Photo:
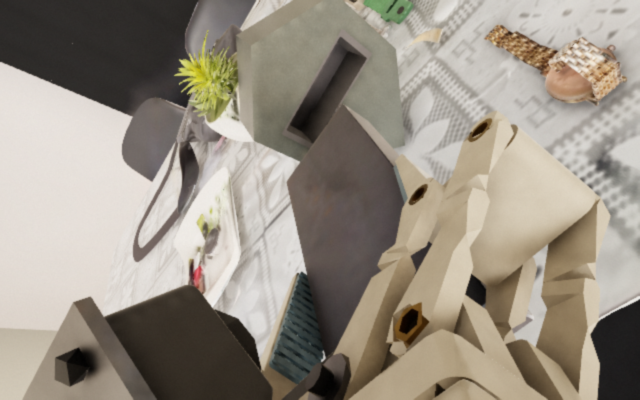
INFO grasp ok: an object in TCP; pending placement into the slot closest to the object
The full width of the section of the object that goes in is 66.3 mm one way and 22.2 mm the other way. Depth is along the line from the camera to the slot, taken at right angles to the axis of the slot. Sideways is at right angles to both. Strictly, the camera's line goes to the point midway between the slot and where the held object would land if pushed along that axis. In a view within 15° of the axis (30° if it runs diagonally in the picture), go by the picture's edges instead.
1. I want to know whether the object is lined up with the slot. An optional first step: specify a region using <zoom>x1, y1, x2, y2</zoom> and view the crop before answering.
<zoom>130, 0, 470, 340</zoom>
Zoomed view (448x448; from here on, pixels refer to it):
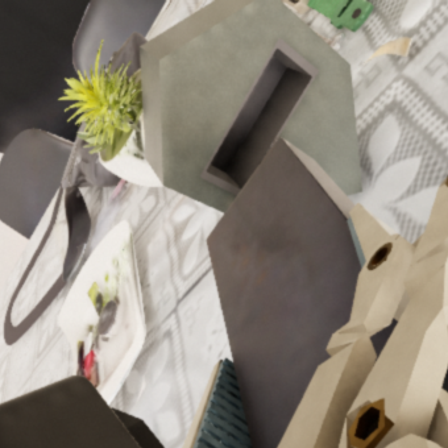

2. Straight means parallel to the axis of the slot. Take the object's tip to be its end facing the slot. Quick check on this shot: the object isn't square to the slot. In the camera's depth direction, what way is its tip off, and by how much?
Away from the camera, 9°

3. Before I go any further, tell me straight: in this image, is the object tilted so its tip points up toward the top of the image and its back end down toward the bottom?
Yes

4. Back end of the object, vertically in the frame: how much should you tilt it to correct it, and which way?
9°, up

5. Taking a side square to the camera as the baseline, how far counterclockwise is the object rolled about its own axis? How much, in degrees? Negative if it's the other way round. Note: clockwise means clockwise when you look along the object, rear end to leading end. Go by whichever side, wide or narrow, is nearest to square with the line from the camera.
32
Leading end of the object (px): [257, 200]
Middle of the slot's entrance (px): [258, 124]
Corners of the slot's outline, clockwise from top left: [277, 47], [312, 76], [242, 190], [205, 171]
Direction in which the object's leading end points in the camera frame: [-0.20, -0.57, 0.80]
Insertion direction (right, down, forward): [-0.40, -0.52, 0.75]
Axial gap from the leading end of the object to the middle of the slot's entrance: 27 mm
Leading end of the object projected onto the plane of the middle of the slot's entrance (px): [237, 180]
